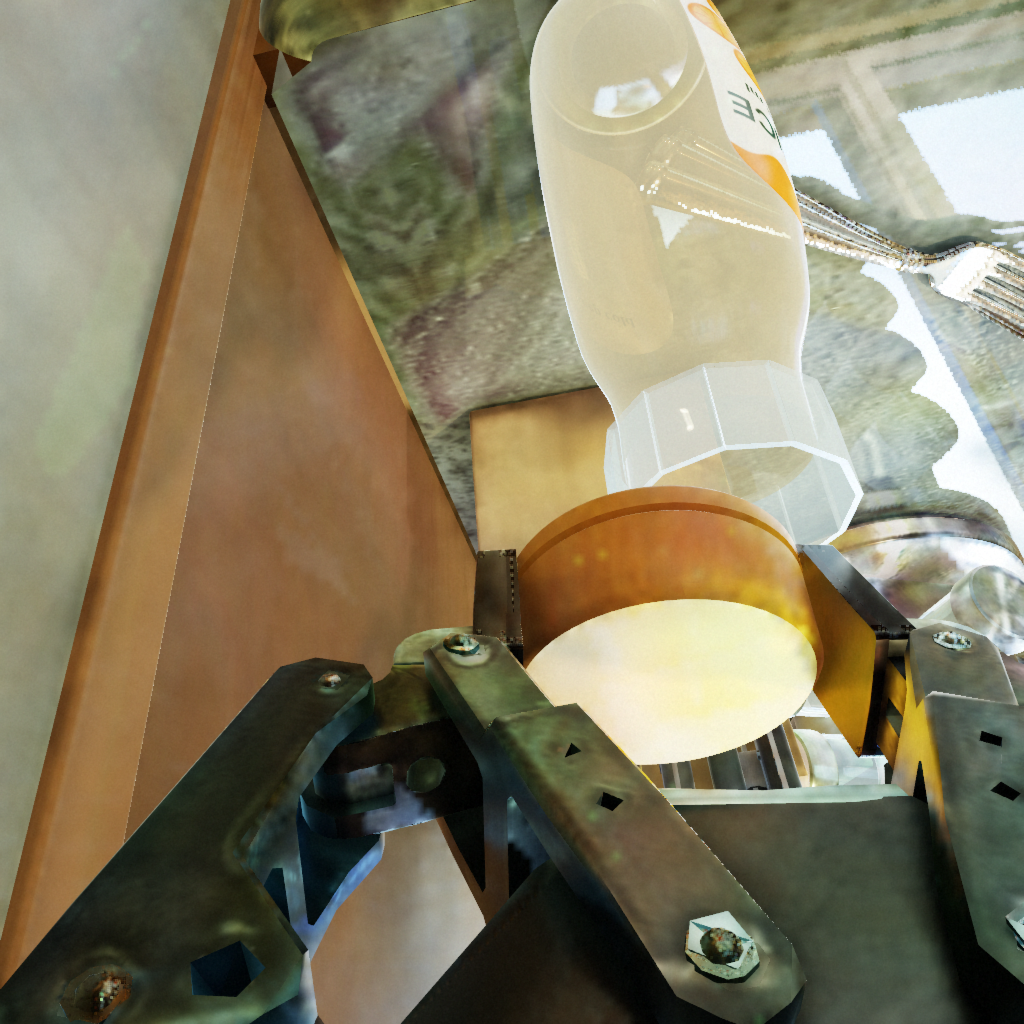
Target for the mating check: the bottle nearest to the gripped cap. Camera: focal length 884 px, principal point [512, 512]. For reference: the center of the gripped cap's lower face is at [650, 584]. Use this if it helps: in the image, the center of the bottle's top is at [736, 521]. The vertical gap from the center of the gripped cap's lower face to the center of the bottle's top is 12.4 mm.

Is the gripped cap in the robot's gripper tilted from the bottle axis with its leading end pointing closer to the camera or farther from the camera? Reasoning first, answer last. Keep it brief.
Leading end at [650, 584]
20 mm back along its center line: [665, 672]
If it were straight, that would be at [668, 682]
The difference has a component of 8.6 px closer to the camera
At about 2.48 px/mm, that's 8.6 / 2.48 = 3.5 mm
Its tail end leans asin(3.5 / 20) = 10° that way, so its leading end points farther from the camera
Answer: Farther
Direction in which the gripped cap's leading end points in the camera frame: [-0.02, -0.70, 0.72]
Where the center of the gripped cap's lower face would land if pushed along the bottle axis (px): [640, 530]
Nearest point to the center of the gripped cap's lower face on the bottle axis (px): [750, 575]
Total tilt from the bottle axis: 10 degrees
